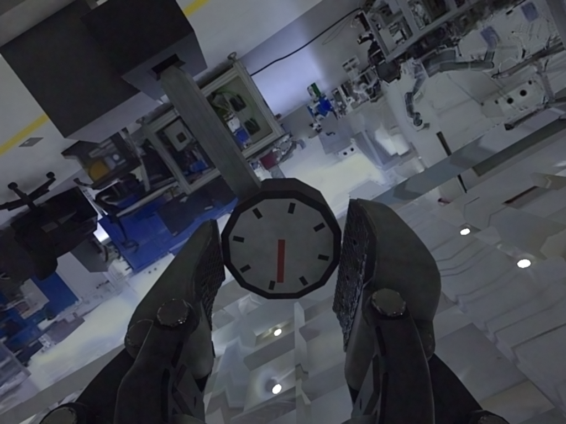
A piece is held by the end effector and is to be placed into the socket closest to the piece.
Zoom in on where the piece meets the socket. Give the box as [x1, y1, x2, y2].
[100, 0, 270, 170]
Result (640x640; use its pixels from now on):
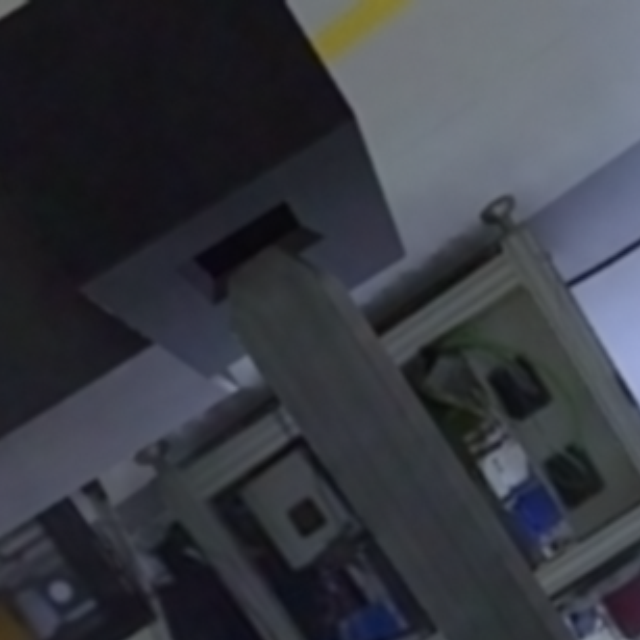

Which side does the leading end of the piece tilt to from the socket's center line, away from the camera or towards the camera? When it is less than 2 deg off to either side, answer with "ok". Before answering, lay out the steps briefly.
If it were straight, the piece would be seen about 72° from end-on
It's seen about 76° from end-on
Its rear end leans 76 - 72 = 4° away from the camera, so its leading end points towards the camera
So: Towards

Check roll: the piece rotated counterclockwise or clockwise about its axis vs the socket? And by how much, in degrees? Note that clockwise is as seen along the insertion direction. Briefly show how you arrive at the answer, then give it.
Across its leading end, its midline runs from (230, 284) to (287, 242)
Matched to the socket, that would run from (228, 282) to (289, 243)
So it's rolled about 12° counterclockwise
So: 12 deg counterclockwise

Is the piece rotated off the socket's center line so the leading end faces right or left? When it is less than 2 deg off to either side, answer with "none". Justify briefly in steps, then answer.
Leading end at (259, 263)
30 mm back along its center line: (454, 552)
If it were straight, that would be at (448, 554)
The difference has a component of 5.7 px right
At about 10.52 px/mm, that's 5.7 / 10.52 = 0.5 mm
Its rear end leans asin(0.5 / 30) = 1° that way, so its leading end points left
So: none

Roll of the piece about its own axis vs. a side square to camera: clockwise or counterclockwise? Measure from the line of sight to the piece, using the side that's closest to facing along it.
Counterclockwise

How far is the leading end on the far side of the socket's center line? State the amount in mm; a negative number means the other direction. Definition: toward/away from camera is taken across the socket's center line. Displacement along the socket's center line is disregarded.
-9.1

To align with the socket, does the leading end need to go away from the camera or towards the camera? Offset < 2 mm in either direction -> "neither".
Away

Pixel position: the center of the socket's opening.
(254, 251)

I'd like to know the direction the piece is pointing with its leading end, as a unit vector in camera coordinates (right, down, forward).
[-0.53, -0.81, -0.27]

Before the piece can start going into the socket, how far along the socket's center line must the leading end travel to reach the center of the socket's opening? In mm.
4.1 mm

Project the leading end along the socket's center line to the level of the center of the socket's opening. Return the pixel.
(231, 220)
